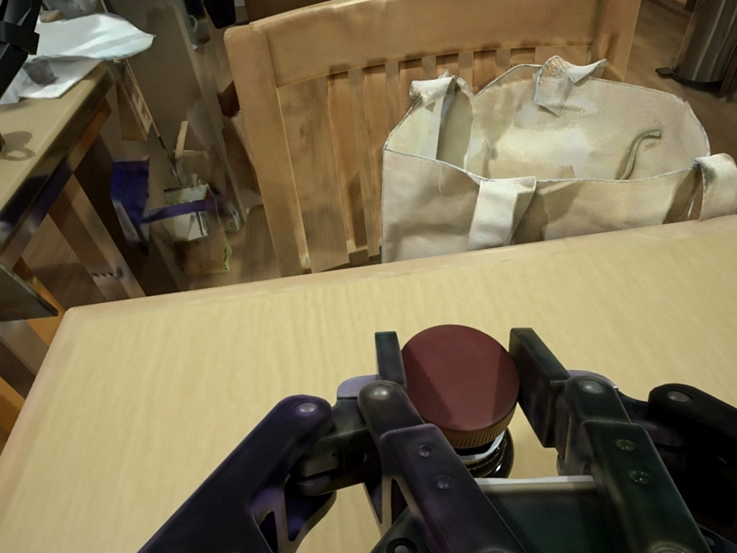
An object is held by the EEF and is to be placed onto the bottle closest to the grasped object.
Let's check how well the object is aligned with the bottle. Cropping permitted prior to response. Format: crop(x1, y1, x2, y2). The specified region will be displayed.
crop(300, 273, 580, 553)
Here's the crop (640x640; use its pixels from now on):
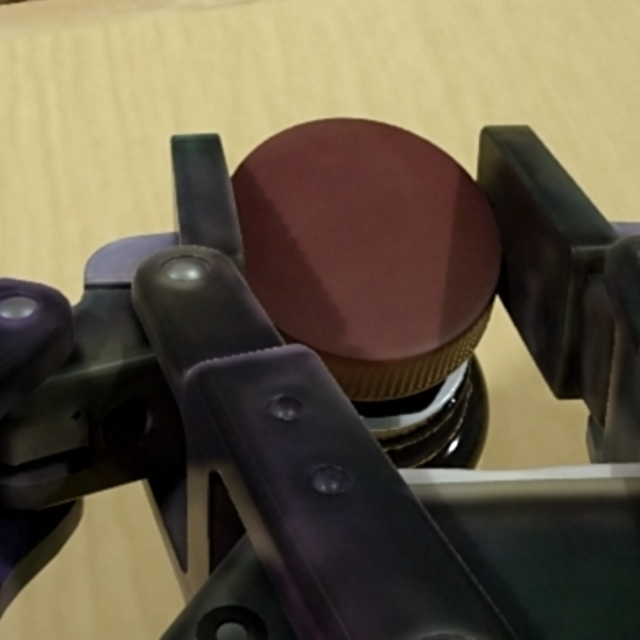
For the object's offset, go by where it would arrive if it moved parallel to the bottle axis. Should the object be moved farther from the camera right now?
Yes
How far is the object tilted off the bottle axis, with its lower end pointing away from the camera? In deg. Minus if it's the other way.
1
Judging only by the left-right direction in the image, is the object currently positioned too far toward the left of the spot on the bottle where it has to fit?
Yes
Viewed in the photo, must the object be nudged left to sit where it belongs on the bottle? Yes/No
No
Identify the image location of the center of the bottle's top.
(363, 328)
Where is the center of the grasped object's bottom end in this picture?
(350, 266)
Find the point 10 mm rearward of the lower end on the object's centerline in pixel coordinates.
(358, 230)
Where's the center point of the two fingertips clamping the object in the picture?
(342, 186)
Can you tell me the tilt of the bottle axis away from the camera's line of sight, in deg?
30°
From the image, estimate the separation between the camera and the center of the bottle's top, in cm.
19.8 cm
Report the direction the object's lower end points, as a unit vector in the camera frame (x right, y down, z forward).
[0.01, 0.69, 0.73]
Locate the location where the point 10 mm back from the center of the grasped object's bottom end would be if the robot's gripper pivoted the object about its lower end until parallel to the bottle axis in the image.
(352, 228)
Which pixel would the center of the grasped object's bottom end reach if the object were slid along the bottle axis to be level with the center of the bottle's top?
(343, 355)
